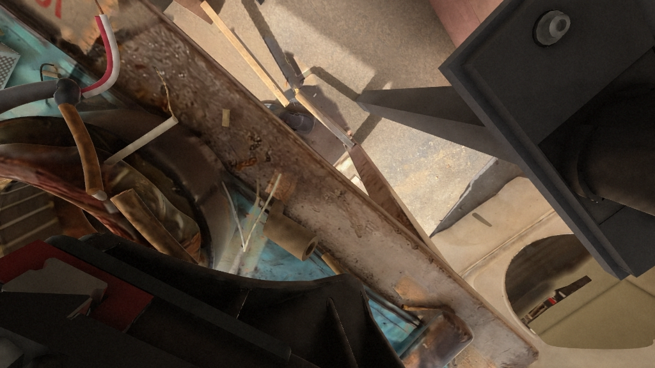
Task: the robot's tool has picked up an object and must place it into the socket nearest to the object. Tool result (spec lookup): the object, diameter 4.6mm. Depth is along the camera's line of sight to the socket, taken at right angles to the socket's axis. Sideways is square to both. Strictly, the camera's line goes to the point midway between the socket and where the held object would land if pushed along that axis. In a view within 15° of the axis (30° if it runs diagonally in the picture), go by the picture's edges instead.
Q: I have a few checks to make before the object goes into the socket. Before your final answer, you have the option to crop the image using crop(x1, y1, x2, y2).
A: crop(280, 200, 380, 300)
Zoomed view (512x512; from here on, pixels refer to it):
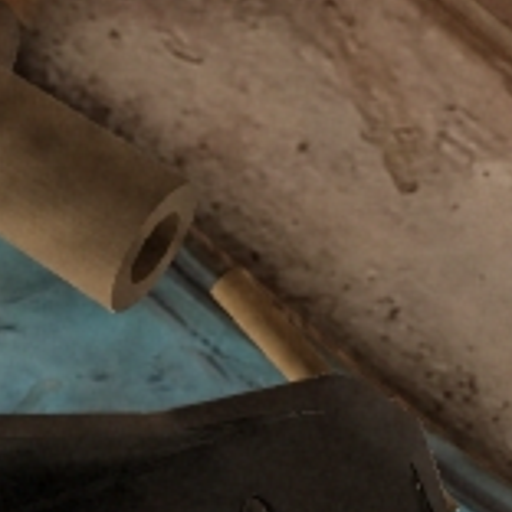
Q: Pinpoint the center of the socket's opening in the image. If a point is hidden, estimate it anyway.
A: [155, 247]
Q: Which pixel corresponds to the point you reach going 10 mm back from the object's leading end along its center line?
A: [282, 343]
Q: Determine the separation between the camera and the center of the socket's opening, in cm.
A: 15.6 cm
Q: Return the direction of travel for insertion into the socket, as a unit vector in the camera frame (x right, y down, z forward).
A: [-0.83, -0.43, 0.36]
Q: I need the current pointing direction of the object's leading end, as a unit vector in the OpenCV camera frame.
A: [-0.66, -0.61, 0.43]
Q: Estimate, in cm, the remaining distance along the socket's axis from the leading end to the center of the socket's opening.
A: 0.71 cm
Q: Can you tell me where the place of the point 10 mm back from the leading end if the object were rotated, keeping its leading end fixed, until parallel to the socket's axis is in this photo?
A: [296, 325]
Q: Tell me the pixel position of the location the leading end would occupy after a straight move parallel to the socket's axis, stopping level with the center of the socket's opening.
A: [177, 250]
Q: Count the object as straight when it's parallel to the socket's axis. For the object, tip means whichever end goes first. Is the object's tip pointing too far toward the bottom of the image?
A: No
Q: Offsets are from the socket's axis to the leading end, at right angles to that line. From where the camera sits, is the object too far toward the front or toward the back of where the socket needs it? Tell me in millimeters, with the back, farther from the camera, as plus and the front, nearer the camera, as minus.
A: +8.3 mm
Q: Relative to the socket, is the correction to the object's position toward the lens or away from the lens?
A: Toward the lens
